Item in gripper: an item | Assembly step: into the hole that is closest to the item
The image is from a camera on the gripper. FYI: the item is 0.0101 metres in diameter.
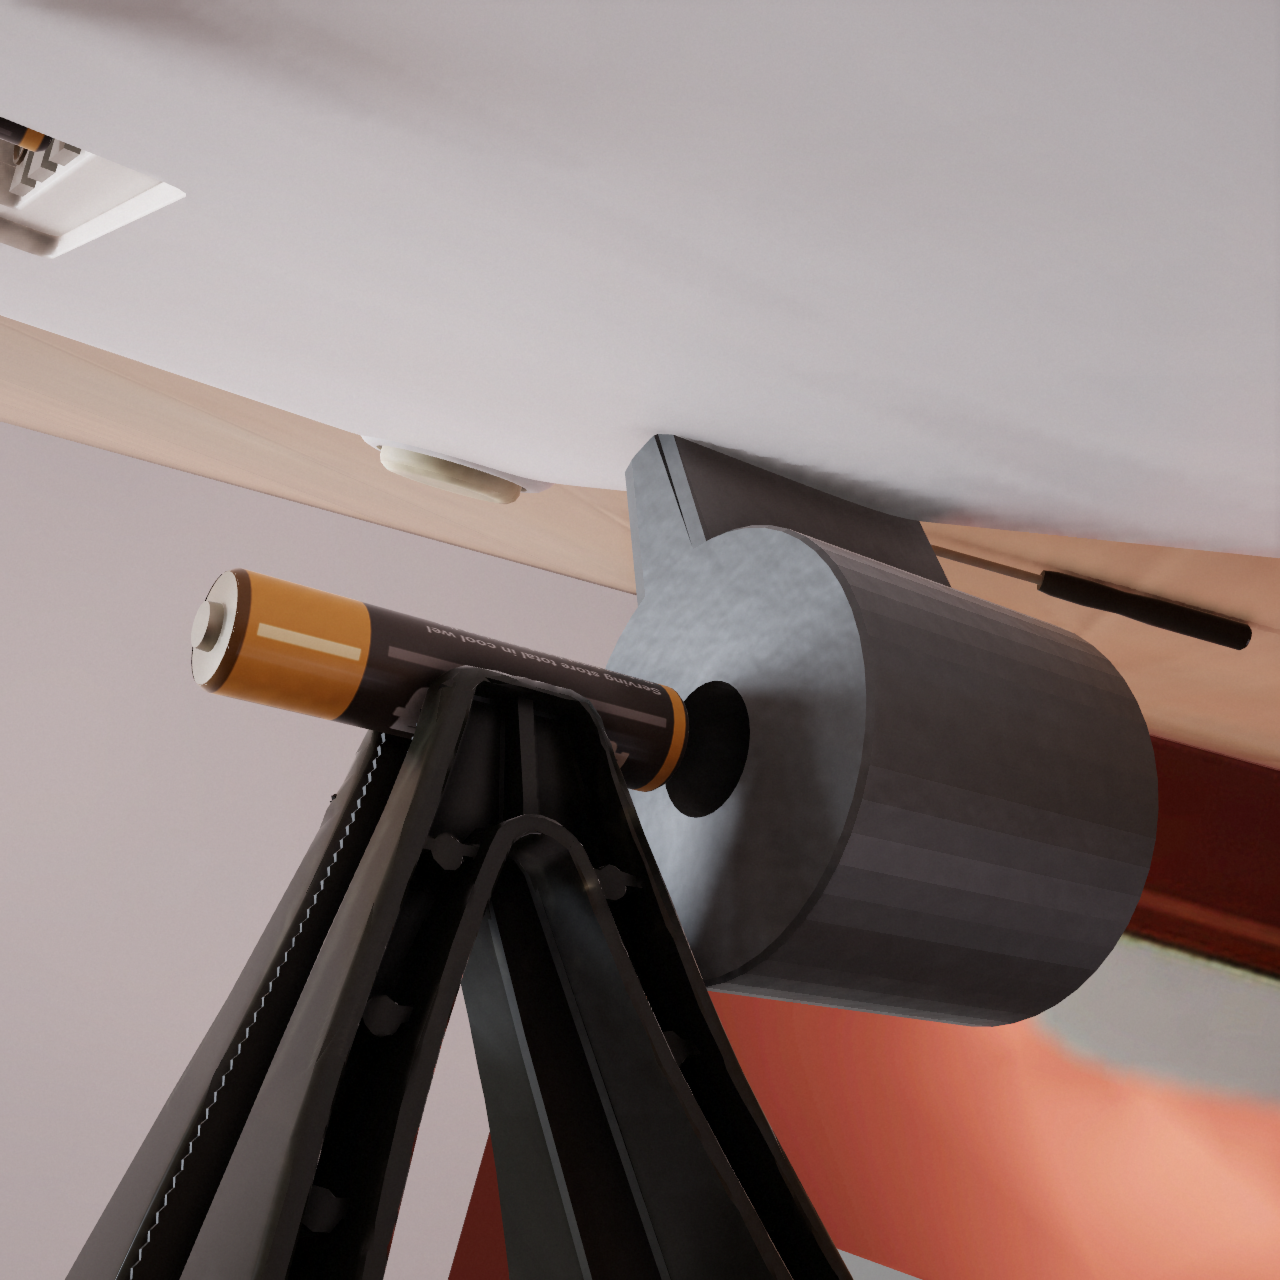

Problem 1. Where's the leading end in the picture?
(660, 740)
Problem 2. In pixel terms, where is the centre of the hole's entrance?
(705, 748)
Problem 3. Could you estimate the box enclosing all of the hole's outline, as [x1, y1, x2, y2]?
[663, 681, 749, 817]
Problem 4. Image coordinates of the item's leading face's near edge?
(690, 747)
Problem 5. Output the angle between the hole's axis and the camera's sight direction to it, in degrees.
54 deg
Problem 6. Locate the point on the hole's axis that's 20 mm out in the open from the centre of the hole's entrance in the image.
(523, 703)
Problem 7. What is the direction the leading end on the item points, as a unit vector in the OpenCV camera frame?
[0.81, 0.24, 0.54]
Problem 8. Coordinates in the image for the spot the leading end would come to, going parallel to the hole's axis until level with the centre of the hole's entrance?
(685, 746)
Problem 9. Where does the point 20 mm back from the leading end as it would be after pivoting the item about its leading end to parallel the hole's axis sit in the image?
(476, 695)
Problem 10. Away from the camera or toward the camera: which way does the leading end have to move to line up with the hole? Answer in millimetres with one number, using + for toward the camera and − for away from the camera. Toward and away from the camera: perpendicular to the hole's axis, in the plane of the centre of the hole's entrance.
3.2
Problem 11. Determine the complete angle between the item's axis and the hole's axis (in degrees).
0 deg
